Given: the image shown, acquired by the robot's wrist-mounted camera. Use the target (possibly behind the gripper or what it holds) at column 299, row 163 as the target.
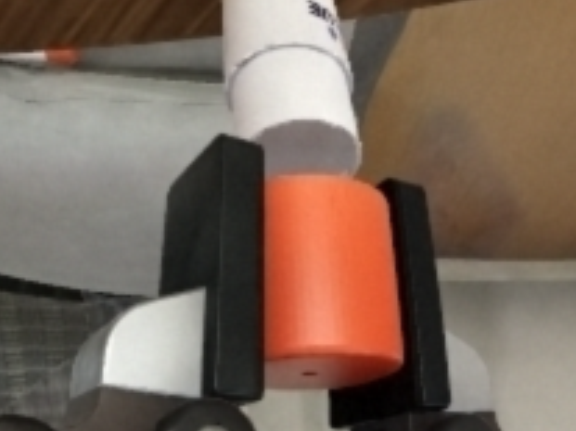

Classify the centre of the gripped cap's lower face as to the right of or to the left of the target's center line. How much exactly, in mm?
0.6 mm left
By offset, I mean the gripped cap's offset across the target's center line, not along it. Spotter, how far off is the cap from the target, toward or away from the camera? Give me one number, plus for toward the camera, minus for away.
+7.7 mm
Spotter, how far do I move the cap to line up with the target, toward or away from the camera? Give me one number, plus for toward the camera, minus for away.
-7.7 mm
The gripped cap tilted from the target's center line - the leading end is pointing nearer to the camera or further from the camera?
Nearer
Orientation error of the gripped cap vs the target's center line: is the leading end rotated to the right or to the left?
Right
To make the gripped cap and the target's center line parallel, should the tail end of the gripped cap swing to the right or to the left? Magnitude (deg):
4° right
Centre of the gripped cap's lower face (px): [302, 213]
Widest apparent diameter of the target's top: 127 px
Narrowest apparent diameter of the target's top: 81 px
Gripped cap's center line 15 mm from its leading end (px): [307, 303]
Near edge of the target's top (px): [293, 119]
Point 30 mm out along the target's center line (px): [318, 307]
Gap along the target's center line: 17.2 mm
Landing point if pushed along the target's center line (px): [292, 135]
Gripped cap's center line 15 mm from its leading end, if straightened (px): [313, 295]
